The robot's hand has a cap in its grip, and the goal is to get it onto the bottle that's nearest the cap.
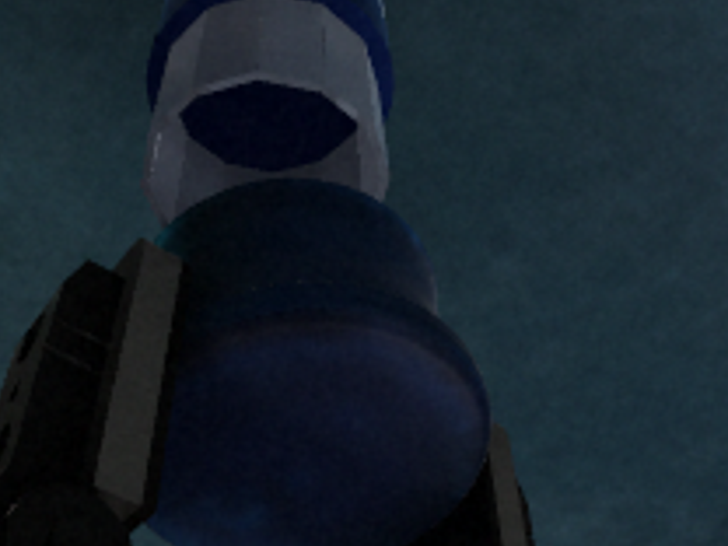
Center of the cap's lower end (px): x=284, y=312
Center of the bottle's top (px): x=264, y=181
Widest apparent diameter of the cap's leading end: 307 px
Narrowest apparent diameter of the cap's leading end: 246 px
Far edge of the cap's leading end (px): x=281, y=424
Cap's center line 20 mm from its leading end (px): x=296, y=400
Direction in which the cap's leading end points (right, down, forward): [-0.12, -0.53, 0.84]
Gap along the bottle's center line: 17.9 mm
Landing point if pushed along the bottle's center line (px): x=285, y=237
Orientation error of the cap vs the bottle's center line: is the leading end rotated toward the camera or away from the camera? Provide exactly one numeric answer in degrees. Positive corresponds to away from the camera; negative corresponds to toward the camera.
8
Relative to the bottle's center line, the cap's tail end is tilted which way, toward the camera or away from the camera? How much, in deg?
8 degrees toward
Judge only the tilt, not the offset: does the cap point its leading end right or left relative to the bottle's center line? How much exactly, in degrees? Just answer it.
5 degrees left
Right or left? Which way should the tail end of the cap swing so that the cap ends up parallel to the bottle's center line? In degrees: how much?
5 degrees left
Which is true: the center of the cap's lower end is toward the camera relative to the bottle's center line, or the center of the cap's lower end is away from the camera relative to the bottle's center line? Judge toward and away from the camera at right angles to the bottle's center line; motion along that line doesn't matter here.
Away
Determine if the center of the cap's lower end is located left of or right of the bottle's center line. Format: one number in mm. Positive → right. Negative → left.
3.7
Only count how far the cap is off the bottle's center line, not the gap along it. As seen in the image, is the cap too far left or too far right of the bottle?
Too far right
